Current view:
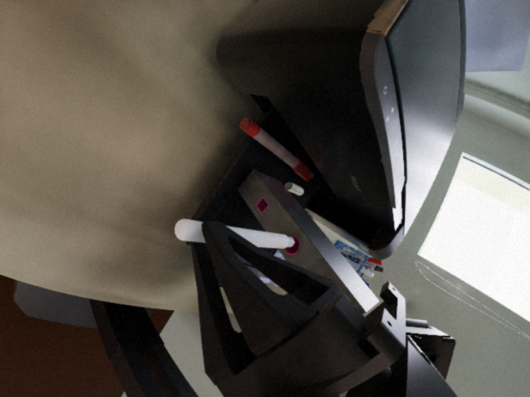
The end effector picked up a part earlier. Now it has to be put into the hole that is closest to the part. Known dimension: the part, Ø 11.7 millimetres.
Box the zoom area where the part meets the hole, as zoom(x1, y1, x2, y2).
zoom(240, 180, 340, 280)
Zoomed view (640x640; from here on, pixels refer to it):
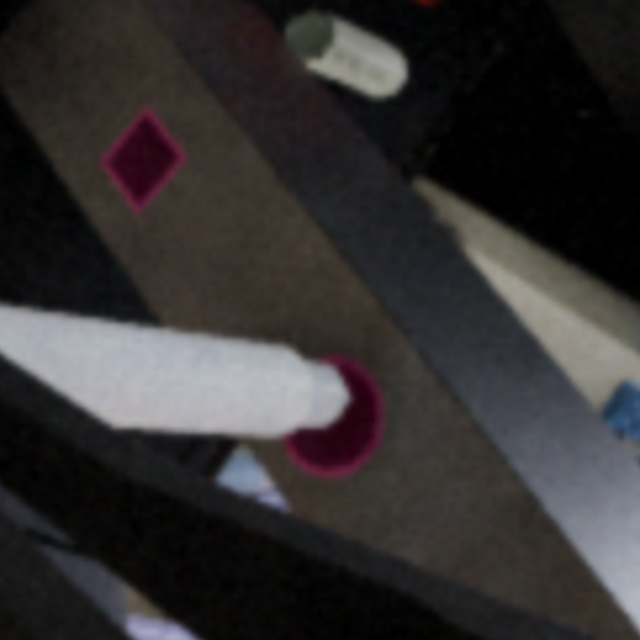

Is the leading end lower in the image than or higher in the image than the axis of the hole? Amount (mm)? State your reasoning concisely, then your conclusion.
Leading end at (345, 397), hole at (330, 416)
Gap along the axis ≈ 0.9 mm
Pushed straight in, it lands at (348, 398)
Its miss has a component of 19.8 px up in the image
Scale that way ≈ 7.2 px/mm
Offset = 19.8 / 7.2 = 2.8 mm
Answer: Higher, 2.8 mm

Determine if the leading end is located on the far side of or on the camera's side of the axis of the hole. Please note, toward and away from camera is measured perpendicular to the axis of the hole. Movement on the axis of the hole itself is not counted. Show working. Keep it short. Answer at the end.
Leading end at (345, 397), hole at (330, 416)
Gap along the axis ≈ 0.9 mm
Pushed straight in, it lands at (348, 398)
Its miss has a component of 16.1 px towards the camera
Scale that way ≈ 6.17 px/mm
Offset = 16.1 / 6.17 = 2.6 mm
Answer: Camera's side
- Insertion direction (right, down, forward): [0.61, 0.20, 0.77]
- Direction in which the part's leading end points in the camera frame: [0.61, 0.19, 0.77]
